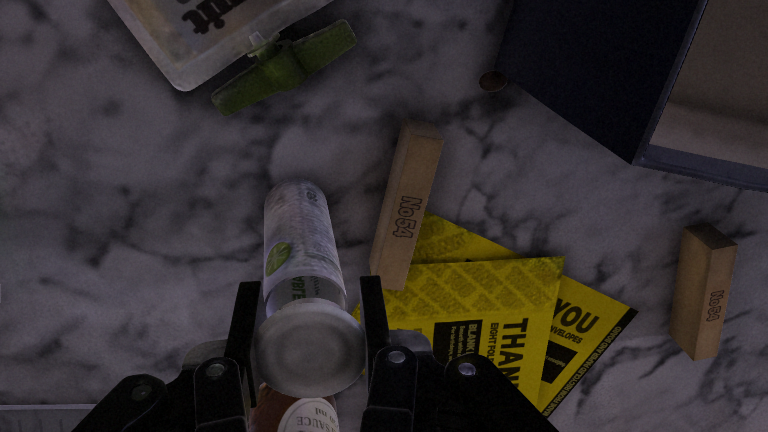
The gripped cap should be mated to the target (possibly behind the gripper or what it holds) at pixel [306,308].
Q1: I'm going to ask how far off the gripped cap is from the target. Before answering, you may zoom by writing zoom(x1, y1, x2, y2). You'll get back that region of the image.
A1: zoom(210, 200, 410, 400)
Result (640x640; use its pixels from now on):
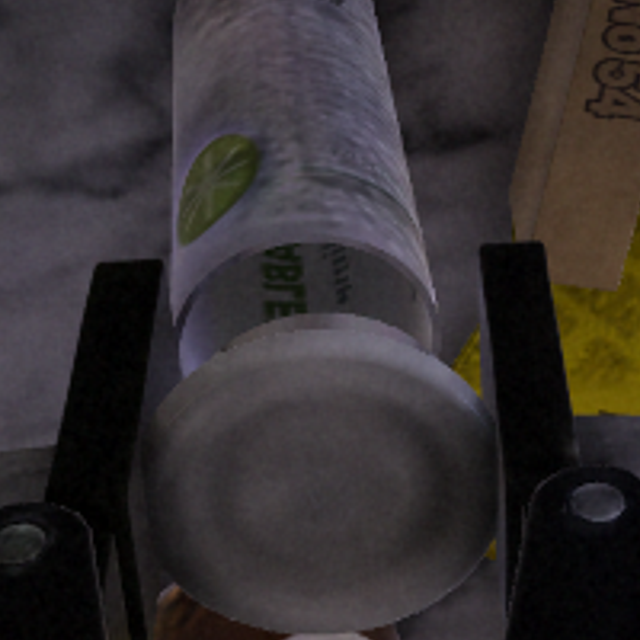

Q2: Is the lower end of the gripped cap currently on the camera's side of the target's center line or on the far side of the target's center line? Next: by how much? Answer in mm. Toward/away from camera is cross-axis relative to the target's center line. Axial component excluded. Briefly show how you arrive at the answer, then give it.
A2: Leading end at (323, 427), target at (307, 347)
Gap along the axis ≈ 22.9 mm
Pushed straight in, it lands at (310, 295)
Its miss has a component of 51.7 px towards the camera
Scale that way ≈ 7.49 px/mm
Offset = 51.7 / 7.49 = 6.9 mm
So: camera's side, 6.9 mm
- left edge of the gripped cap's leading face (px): (183, 437)
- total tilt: 4°
